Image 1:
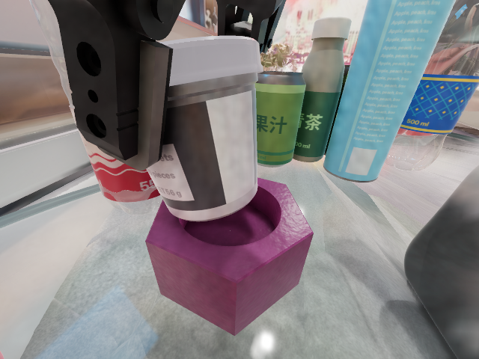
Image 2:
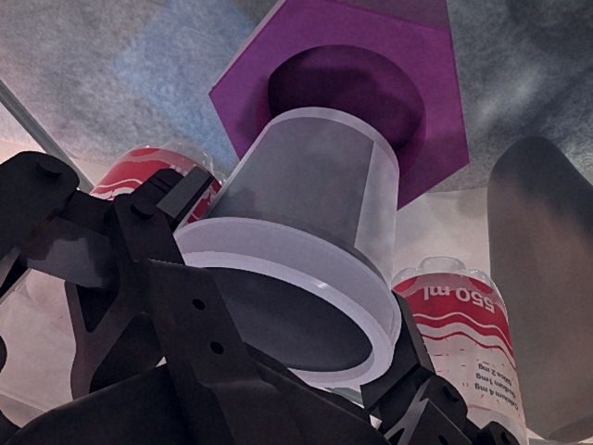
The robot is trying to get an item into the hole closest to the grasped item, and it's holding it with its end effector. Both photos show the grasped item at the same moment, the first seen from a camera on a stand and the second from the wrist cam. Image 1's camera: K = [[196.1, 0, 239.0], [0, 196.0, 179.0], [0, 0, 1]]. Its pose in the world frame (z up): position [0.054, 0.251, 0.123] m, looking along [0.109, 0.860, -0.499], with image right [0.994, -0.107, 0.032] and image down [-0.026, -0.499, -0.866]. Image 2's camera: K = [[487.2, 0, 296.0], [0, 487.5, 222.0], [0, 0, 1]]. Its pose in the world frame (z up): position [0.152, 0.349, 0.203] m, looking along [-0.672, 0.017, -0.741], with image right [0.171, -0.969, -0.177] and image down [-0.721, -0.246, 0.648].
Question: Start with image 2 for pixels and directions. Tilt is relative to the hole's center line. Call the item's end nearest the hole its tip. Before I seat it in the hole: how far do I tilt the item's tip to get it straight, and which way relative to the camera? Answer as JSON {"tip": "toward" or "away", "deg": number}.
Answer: {"tip": "away", "deg": 11}
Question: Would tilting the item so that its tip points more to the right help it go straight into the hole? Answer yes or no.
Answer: no
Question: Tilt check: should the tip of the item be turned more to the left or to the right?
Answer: left
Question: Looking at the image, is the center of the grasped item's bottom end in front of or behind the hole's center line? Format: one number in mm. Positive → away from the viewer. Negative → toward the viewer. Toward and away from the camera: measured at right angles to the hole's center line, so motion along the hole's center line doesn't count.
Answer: 10
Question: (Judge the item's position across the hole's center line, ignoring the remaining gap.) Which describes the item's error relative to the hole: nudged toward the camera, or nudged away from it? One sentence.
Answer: It's nudged away from the camera.
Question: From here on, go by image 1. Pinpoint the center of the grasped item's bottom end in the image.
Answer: (213, 194)
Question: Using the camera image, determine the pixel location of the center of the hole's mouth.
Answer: (230, 206)
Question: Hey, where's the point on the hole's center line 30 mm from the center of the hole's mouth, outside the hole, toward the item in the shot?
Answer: (230, 161)
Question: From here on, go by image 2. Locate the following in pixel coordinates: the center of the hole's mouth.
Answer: (338, 129)
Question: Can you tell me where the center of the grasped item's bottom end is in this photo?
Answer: (327, 163)
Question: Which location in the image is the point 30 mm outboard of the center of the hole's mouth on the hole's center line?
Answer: (327, 177)
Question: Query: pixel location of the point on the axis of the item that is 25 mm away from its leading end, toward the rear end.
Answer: (308, 214)
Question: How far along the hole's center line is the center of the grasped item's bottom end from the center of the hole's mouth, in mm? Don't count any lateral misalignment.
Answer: 9 mm
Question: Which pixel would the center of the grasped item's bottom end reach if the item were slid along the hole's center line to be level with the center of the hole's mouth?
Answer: (330, 150)
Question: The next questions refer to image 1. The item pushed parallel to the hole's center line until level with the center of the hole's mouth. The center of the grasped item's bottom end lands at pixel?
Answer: (214, 205)
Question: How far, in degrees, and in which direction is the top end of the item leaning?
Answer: 11° to the left
